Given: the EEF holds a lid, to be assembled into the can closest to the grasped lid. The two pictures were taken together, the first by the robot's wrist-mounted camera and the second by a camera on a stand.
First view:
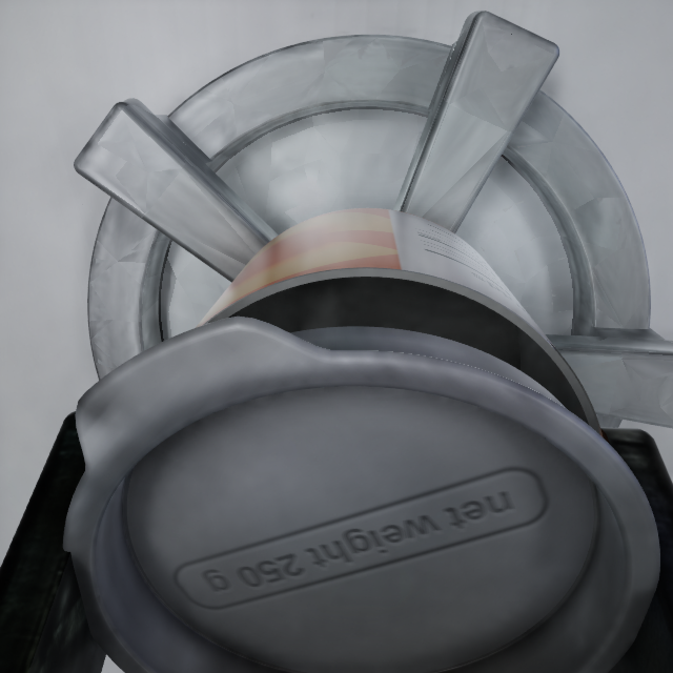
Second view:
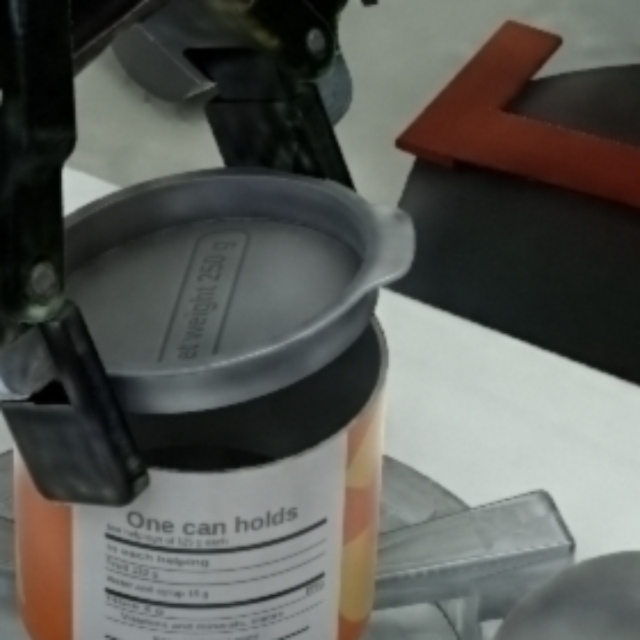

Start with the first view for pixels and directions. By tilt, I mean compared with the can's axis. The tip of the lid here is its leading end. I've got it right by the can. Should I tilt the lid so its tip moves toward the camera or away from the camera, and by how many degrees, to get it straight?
Tip away from the camera, 13°

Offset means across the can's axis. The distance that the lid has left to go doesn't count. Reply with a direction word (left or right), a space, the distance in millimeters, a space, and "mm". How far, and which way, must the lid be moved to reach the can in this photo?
right 1.0 mm

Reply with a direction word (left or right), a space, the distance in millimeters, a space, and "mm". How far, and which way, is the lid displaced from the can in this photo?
left 1.0 mm
